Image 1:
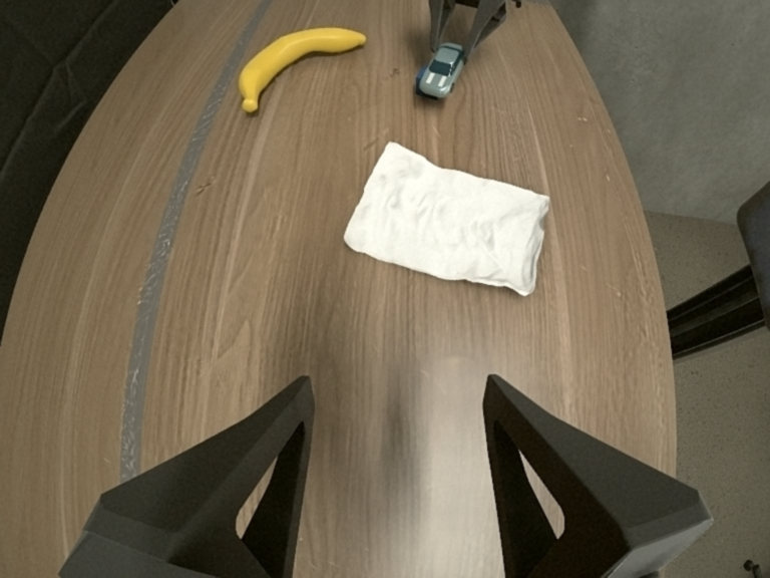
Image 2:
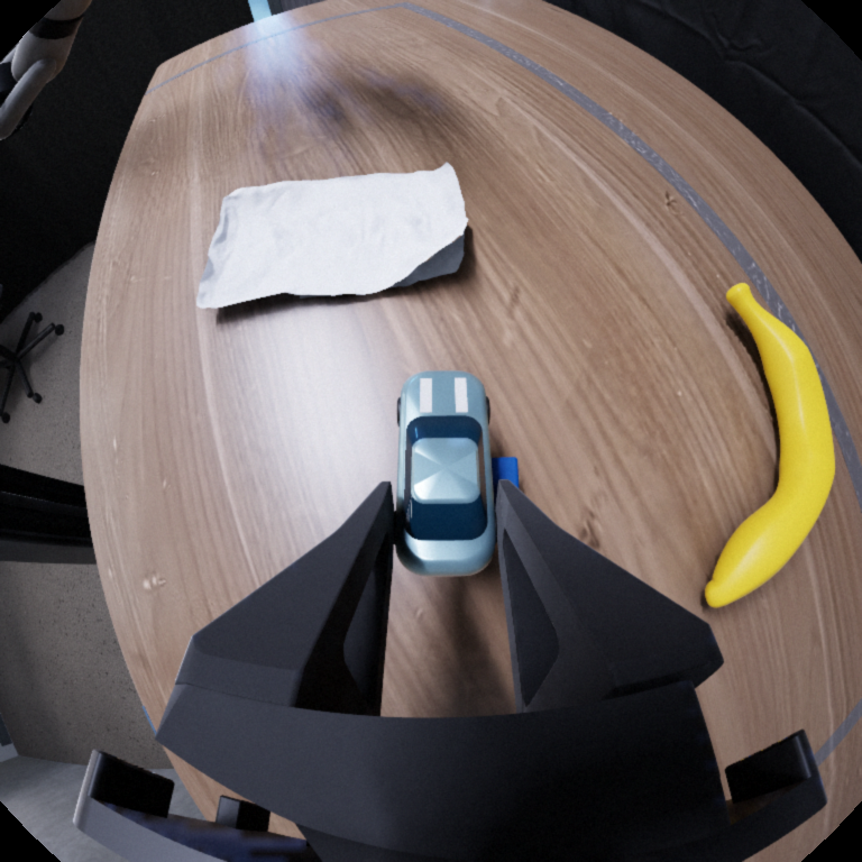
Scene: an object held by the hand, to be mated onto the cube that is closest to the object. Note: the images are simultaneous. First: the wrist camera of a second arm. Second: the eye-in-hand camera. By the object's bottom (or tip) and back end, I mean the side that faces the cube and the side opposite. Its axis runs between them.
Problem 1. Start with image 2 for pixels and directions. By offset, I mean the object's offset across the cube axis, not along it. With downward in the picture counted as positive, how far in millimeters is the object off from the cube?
-5 mm

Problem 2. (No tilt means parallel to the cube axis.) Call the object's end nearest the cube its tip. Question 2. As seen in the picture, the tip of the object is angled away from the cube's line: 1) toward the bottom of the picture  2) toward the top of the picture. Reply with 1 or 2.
1

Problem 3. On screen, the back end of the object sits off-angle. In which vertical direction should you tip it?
Down

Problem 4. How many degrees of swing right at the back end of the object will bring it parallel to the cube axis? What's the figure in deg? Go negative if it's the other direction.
-0.6
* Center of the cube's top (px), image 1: (431, 73)
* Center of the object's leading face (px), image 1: (444, 73)
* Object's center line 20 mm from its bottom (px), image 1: (444, 59)
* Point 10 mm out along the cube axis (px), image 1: (432, 66)
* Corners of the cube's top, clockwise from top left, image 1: (424, 64), (447, 70), (439, 83), (415, 76)
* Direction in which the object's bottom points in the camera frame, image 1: [0.14, 0.15, 0.98]
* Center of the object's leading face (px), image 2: (444, 472)
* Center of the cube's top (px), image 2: (486, 490)
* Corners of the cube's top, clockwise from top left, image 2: (450, 457), (518, 455), (522, 524), (451, 526)
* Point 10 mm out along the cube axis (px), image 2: (489, 487)
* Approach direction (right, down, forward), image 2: [0.03, 0.26, 0.96]
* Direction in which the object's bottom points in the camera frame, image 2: [0.02, 0.47, 0.88]
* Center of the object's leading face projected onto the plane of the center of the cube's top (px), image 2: (443, 476)
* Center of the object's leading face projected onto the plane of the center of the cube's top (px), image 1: (443, 80)

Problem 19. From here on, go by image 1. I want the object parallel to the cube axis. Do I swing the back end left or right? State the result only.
Right

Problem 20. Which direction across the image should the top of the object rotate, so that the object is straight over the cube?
Right

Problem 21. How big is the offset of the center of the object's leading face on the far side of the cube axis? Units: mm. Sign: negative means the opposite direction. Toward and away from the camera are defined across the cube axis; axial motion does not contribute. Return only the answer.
-10
